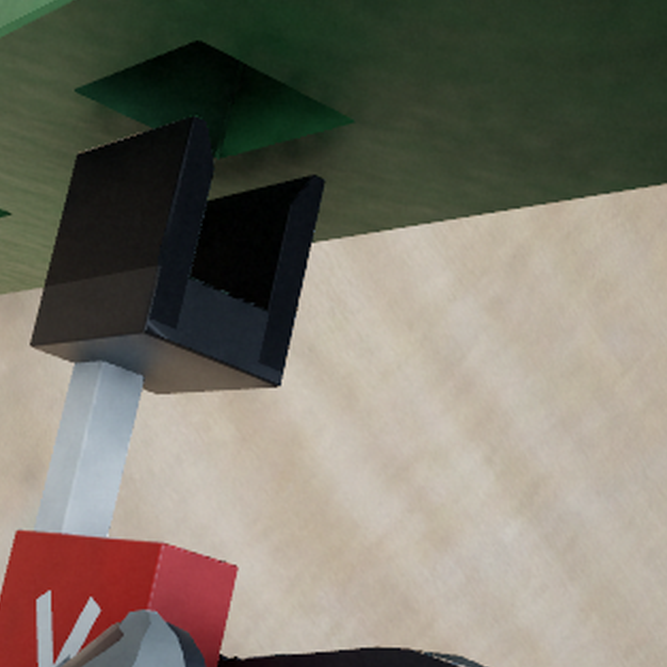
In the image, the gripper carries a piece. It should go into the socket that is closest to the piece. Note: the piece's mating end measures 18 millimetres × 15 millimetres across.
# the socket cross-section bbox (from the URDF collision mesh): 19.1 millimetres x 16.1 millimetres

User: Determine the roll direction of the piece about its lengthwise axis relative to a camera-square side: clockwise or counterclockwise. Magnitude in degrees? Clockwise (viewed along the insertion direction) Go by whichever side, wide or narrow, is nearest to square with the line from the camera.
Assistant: 34 degrees clockwise
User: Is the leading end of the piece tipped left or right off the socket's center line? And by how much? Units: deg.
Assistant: 1 degree left
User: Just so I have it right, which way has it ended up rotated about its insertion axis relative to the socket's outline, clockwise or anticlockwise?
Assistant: Clockwise
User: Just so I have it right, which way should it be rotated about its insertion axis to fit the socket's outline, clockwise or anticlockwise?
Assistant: Anticlockwise
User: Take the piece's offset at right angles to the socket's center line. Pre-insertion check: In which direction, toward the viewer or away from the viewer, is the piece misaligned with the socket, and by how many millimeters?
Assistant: Away from the viewer, 9.3 mm
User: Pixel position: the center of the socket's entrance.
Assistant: (209, 105)
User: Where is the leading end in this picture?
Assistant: (197, 165)
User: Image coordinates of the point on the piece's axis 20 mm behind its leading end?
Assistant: (148, 377)
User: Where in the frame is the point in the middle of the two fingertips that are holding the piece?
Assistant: (158, 610)
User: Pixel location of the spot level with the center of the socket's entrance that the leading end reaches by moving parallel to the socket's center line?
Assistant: (203, 144)
